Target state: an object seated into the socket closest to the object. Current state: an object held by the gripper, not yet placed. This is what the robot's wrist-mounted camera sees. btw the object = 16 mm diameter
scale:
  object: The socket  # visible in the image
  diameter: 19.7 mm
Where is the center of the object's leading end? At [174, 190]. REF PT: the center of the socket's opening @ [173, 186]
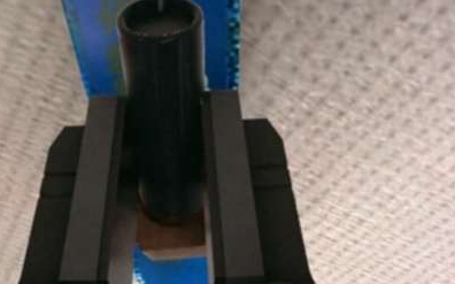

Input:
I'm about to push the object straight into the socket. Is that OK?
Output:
Not yet. Tilt the object's tail end 27 deg down in the image, pivoting on its leading end. Move the object 2.0 mm up in the image. Then push it straight in.
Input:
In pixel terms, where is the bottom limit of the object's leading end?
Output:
[173, 218]
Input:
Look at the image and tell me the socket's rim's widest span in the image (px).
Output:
82 px
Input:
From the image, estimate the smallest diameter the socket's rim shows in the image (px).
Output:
79 px
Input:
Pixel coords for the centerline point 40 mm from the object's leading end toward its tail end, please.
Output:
[161, 37]
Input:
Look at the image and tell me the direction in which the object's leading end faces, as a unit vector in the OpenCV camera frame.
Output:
[0.06, 0.67, 0.74]
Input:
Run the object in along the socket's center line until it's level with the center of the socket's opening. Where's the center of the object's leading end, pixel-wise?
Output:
[175, 194]
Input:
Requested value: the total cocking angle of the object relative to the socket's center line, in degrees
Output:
27 deg
